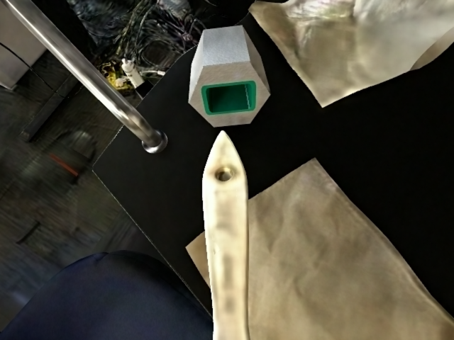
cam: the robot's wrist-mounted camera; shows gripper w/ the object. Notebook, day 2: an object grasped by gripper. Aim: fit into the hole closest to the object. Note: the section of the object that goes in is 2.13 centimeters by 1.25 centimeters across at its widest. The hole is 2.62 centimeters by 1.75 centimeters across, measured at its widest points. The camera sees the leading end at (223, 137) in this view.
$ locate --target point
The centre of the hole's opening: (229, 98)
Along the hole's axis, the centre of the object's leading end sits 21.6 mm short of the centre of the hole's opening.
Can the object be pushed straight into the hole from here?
No. Move the object 5.1 mm right and 9.4 mm towards the camera. Then guide it straight in.
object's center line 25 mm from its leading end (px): (225, 173)
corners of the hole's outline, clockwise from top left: (205, 88), (251, 83), (251, 108), (209, 112)
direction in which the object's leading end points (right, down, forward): [-0.05, -0.82, 0.57]
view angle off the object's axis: 47 degrees
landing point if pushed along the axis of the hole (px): (222, 112)
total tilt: 1 degree
